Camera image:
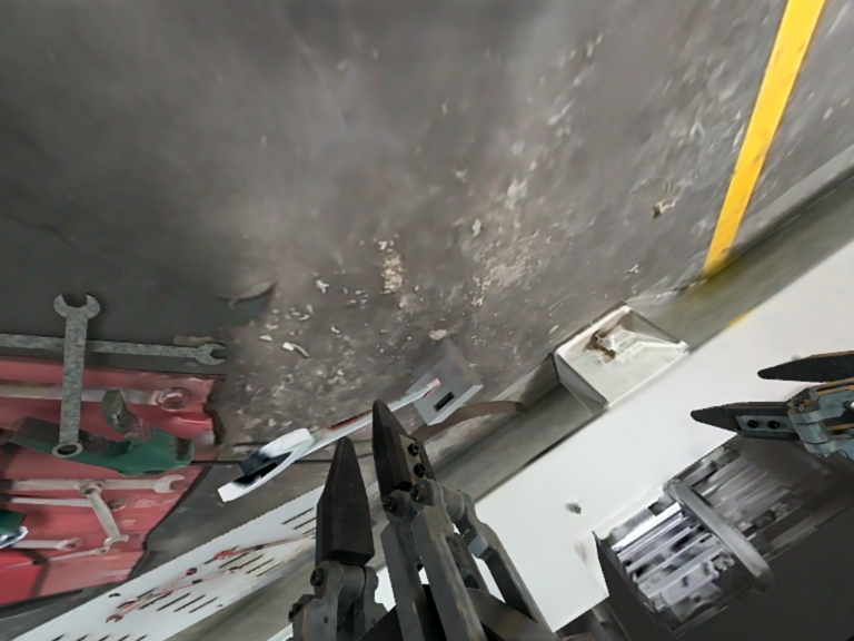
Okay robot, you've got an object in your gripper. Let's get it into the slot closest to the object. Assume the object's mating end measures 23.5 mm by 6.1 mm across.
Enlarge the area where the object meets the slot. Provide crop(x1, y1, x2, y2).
crop(360, 340, 480, 460)
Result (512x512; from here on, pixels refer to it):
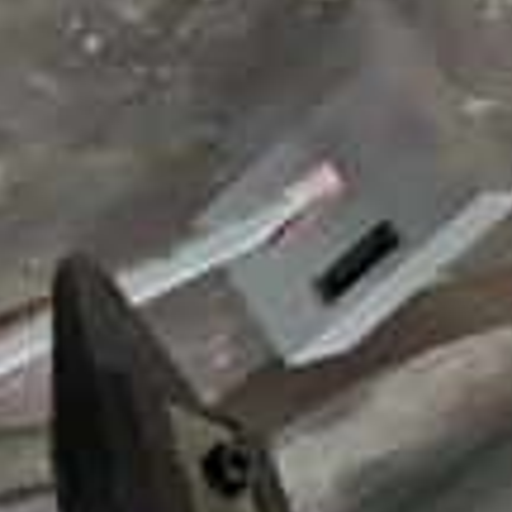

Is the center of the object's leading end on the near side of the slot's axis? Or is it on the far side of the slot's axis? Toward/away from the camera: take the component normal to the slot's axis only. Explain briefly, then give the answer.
Leading end at (310,200), slot at (355,263)
Gap along the axis ≈ 35.2 mm
Pushed straight in, it lands at (367,200)
Its miss has a component of 16.1 px to the near side
Scale that way ≈ 3.58 px/mm
Offset = 16.1 / 3.58 = 4.5 mm
=> Near side

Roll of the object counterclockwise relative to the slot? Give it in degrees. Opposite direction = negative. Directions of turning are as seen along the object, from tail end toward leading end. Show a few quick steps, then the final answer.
Across its leading end, its midline runs from (302,190) to (318,211)
Matched to the slot, that would run from (302,190) to (318,211)
So it's rolled about 0°
=> 0

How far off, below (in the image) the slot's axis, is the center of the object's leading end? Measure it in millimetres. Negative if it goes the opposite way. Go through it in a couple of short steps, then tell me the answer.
Leading end at (310,200), slot at (355,263)
Gap along the axis ≈ 35.2 mm
Pushed straight in, it lands at (367,200)
Its miss has a component of 62.2 px toward the top of the picture
Scale that way ≈ 4.02 px/mm
Offset = 62.2 / 4.02 = 15.5 mm
=> -15.5

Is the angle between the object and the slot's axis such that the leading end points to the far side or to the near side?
Far side

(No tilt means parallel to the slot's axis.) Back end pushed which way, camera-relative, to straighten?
Away from the camera.

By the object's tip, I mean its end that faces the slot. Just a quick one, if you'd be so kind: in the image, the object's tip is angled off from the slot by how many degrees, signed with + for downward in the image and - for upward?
-8°

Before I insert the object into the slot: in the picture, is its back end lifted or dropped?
Dropped

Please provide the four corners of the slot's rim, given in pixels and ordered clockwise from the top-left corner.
(315,281), (381,222), (397,244), (330,303)

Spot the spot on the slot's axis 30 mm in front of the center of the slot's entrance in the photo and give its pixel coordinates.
(307,269)

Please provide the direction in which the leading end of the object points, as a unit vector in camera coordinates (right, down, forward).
[0.30, 0.08, 0.95]

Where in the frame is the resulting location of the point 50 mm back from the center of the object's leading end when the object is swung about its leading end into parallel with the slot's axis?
(206,202)
